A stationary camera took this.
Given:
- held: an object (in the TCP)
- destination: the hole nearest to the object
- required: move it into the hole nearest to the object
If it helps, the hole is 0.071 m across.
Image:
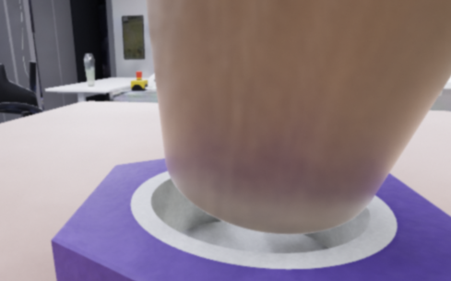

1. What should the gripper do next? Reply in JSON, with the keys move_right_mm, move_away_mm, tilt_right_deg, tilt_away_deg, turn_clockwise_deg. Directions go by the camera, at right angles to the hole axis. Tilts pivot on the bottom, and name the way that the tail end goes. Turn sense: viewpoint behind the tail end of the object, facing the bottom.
{"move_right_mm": -2.8, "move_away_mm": -1.3, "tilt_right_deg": -5, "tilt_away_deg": 21, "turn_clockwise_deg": 0}
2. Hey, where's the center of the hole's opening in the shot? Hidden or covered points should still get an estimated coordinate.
(253, 197)
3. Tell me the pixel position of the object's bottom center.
(264, 160)
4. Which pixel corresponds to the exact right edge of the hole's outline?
(367, 207)
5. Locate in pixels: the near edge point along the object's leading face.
(256, 234)
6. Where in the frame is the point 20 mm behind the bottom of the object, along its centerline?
(275, 107)
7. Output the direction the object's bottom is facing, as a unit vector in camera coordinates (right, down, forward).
[0.02, 0.76, 0.65]
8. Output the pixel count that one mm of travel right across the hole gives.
3.0
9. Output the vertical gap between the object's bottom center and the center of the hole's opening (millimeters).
13.4
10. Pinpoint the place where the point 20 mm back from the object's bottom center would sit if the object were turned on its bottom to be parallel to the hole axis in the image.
(269, 99)
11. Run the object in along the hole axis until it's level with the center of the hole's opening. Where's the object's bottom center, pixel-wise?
(262, 196)
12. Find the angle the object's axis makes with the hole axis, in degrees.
21
